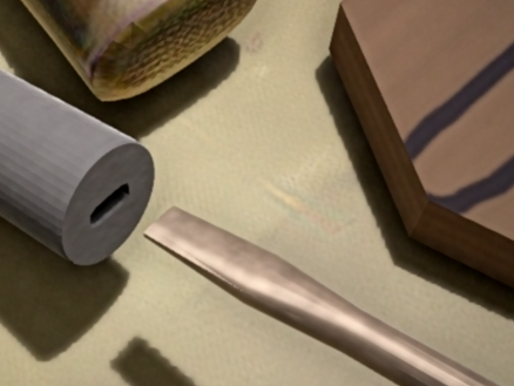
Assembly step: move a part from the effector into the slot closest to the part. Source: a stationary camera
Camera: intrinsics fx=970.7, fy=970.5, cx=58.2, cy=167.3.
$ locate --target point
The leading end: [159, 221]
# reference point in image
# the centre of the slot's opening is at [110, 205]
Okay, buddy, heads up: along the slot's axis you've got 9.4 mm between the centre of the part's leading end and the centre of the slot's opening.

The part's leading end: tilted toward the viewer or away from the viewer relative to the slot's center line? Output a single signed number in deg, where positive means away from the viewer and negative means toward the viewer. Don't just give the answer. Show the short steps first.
If it were straight, the part would be seen about 61° from end-on
It's seen about 60° from end-on
Its back end leans 61 - 60 = 1° toward the viewer, so its leading end points away from the viewer
=> 1
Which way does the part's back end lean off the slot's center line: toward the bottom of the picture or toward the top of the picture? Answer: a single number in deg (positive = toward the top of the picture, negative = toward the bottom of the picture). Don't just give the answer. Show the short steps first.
Leading end at [159, 221]
30 mm back along its center line: [338, 323]
If it were straight, that would be at [338, 326]
The difference has a component of 2.5 px toward the top of the picture
At about 7.85 px/mm, that's 2.5 / 7.85 = 0.3 mm
Its back end leans asin(0.3 / 30) = 1° that way, so its leading end points toward the bottom of the picture
=> 1
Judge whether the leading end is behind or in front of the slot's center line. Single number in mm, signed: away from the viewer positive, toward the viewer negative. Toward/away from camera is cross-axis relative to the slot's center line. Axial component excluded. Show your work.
Leading end at [159, 221], slot at [110, 205]
Gap along the axis ≈ 9.4 mm
Pushed straight in, it lands at [111, 193]
Its miss has a component of 4.3 px toward the viewer
Scale that way ≈ 3.49 px/mm
Offset = 4.3 / 3.49 = 1.2 mm
=> -1.2
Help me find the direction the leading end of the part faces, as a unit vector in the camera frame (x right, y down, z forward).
[-0.70, -0.40, 0.59]
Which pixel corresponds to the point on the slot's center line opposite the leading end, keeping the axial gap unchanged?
[156, 233]
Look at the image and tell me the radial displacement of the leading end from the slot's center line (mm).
2.1 mm
